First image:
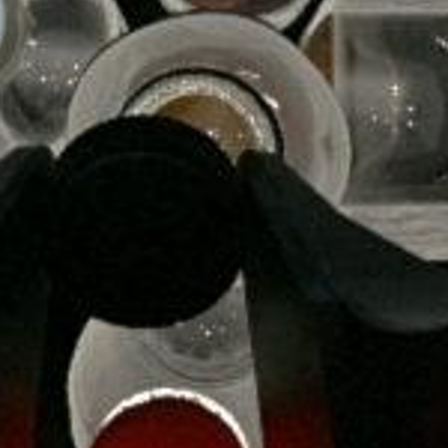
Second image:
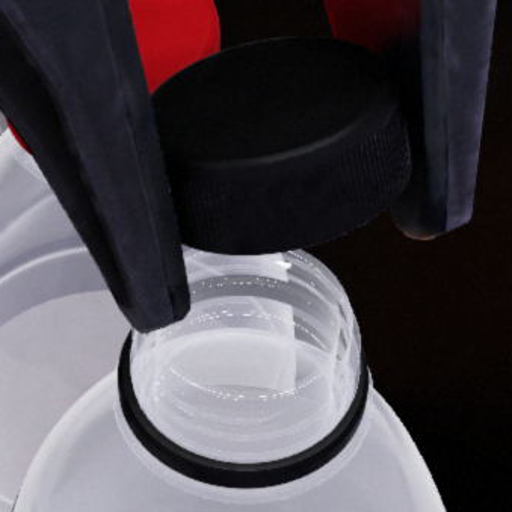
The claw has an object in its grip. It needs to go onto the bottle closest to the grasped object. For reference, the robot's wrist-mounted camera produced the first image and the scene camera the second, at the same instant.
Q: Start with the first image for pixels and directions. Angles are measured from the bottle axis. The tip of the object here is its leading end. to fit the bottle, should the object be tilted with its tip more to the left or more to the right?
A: right
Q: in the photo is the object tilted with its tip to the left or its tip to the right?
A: left
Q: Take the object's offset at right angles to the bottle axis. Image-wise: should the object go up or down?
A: Up
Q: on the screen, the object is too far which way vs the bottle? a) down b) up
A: a
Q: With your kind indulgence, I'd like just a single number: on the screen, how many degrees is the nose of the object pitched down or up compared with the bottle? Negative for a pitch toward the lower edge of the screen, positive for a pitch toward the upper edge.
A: +22°
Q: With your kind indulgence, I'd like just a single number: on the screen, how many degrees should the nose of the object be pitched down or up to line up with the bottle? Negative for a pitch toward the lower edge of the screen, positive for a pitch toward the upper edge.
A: -22°
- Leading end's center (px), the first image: (143, 207)
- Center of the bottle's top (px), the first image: (191, 157)
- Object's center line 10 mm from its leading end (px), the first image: (142, 240)
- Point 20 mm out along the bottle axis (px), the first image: (183, 163)
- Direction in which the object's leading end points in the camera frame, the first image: [-0.03, -0.34, 0.94]
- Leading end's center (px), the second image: (281, 184)
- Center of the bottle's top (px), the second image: (248, 316)
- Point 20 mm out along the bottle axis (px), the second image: (256, 203)
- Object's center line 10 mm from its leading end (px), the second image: (265, 107)
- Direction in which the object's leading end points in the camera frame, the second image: [0.21, 0.78, 0.60]
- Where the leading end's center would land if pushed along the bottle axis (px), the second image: (274, 258)
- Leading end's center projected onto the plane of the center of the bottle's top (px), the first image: (152, 199)
